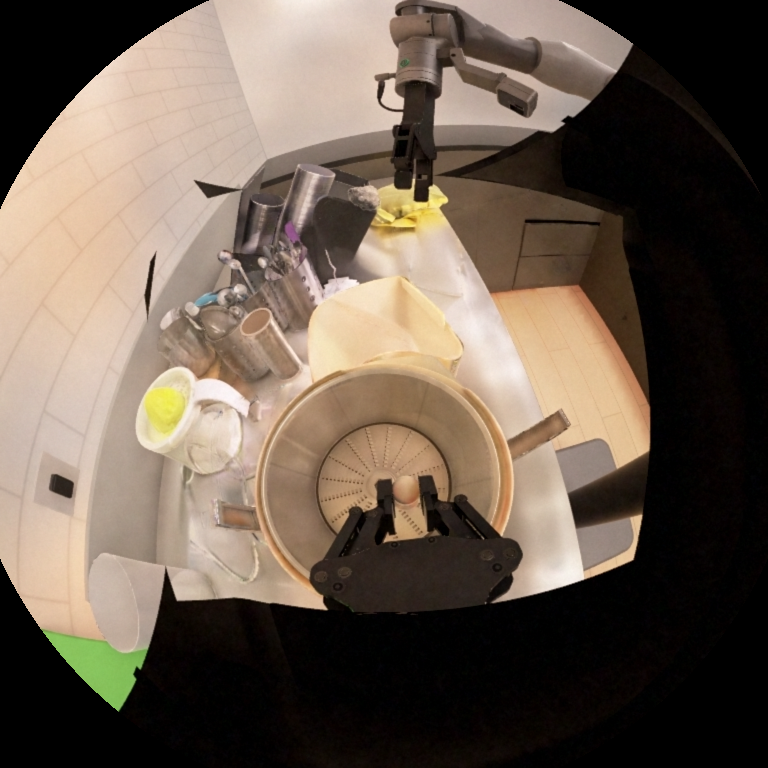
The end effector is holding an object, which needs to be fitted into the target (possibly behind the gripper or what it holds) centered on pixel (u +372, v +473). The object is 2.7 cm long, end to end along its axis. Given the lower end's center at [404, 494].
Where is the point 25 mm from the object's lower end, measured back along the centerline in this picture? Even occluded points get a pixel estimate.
[406, 490]

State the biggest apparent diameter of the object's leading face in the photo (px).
32 px

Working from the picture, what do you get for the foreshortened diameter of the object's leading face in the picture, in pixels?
31 px

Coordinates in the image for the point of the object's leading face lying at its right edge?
[420, 494]

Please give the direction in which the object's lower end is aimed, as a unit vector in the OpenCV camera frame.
[0.03, 0.48, 0.88]

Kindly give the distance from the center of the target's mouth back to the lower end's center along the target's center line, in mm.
2 mm

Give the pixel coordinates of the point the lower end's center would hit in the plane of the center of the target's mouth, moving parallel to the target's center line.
[404, 495]

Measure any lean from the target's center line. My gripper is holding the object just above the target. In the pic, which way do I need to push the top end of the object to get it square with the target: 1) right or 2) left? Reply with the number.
2

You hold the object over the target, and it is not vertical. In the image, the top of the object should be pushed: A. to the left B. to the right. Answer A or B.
A

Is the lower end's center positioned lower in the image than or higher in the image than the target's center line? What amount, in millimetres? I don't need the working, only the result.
Lower, 16 mm

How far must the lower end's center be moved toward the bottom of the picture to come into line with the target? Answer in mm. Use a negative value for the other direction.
-16
